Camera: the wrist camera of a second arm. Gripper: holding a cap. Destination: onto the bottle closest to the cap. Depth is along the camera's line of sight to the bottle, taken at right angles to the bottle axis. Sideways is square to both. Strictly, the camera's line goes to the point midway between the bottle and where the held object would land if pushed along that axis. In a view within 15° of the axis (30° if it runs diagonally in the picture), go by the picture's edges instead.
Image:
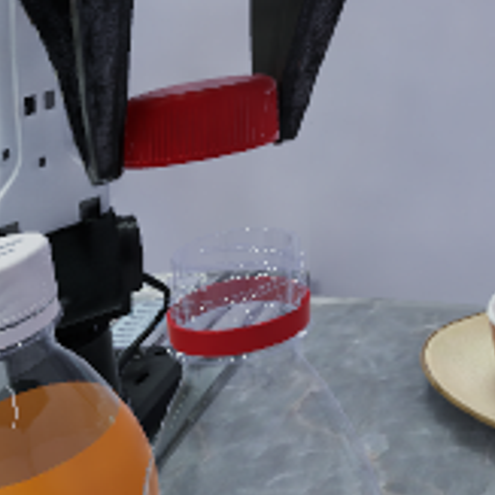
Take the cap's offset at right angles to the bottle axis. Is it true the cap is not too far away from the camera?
No

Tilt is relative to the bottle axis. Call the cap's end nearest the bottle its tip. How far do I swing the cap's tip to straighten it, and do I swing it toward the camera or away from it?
4°, away from the camera

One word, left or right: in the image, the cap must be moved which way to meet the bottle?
right

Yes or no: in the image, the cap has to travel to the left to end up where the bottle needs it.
No
